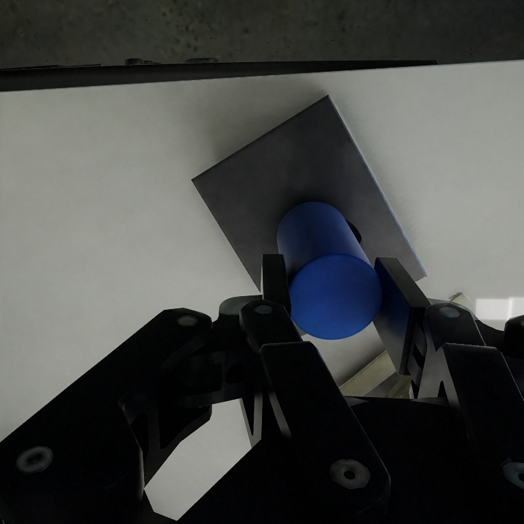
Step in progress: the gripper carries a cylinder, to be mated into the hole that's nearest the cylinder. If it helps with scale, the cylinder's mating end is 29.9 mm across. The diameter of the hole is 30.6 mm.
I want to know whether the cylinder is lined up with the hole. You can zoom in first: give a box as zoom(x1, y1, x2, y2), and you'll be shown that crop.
zoom(200, 120, 420, 340)
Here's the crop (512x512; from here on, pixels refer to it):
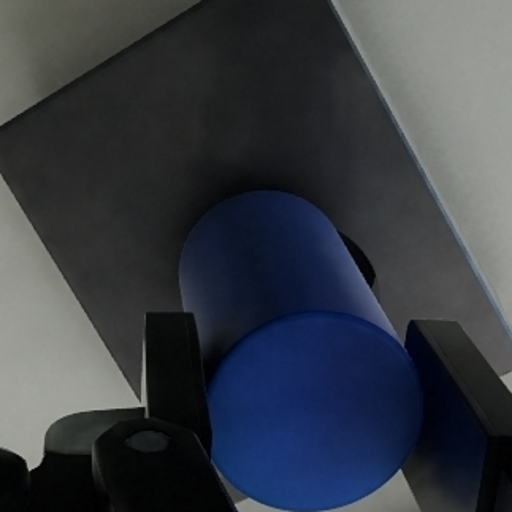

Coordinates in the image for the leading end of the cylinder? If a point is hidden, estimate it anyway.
[261, 270]

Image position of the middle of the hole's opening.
[295, 302]

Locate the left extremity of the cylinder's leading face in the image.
[178, 272]

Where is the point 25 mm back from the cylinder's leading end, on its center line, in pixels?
[279, 322]

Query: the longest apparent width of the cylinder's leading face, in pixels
167

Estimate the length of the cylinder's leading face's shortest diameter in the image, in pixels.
155

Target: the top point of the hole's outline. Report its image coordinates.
[298, 219]

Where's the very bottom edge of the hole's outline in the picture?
[292, 382]

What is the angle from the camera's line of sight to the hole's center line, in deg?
15

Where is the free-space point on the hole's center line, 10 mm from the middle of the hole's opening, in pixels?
[292, 317]

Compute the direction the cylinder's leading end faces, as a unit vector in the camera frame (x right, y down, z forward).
[-0.02, -0.38, 0.93]

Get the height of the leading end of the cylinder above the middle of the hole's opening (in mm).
3

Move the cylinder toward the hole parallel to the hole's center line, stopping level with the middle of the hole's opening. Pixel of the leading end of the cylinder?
[262, 266]

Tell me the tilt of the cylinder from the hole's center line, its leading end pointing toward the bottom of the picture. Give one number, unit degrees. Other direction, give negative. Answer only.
-5

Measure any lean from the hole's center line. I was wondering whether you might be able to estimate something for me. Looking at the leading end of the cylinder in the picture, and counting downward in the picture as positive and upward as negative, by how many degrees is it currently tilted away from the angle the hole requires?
-5°

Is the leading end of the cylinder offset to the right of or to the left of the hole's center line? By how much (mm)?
6 mm left

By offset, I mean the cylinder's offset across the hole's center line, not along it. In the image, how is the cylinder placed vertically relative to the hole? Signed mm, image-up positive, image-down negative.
+6 mm

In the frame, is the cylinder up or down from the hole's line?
It's up from the line in the frame.

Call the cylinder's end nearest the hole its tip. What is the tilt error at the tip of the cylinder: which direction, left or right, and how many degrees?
Left, 11°

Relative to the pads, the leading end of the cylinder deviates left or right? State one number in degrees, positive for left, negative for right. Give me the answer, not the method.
-1
